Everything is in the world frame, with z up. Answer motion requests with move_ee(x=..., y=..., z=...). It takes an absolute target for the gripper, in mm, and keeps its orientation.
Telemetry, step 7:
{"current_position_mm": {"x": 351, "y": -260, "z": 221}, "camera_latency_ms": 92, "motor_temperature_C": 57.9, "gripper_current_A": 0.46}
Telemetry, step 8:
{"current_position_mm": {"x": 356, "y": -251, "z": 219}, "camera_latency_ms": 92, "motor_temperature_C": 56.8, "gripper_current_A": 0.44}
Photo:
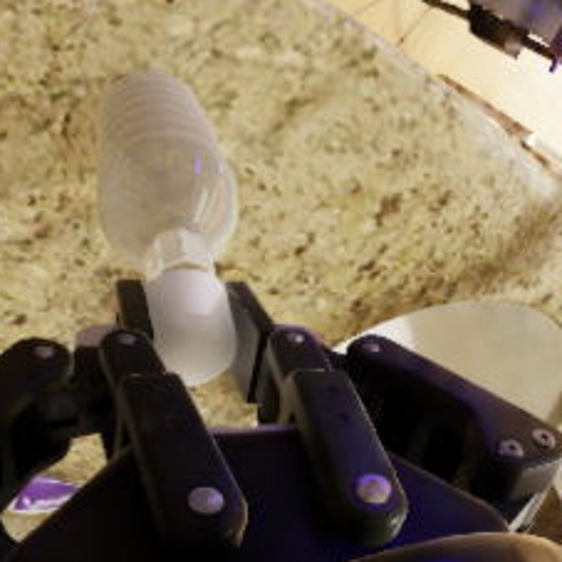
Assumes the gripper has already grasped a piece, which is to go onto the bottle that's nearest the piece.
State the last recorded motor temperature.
56.8 C
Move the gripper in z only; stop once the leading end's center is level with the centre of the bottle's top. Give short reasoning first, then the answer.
Now at {"x": 356, "y": -251, "z": 219}
Move by {"x": 0, "y": 0, "z": -14}
x: 356 + 0 = 356
y: -251 + 0 = -251
z: 219 - 14 = 205
So: move_ee(x=356, y=-251, z=205)
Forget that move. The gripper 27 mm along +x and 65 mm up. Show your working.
Now at {"x": 356, "y": -251, "z": 219}
Move by {"x": 27, "y": 0, "z": 65}
x: 356 + 27 = 383
y: -251 + 0 = -251
z: 219 + 65 = 284
So: move_ee(x=383, y=-251, z=284)
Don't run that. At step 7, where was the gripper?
{"x": 351, "y": -260, "z": 221}
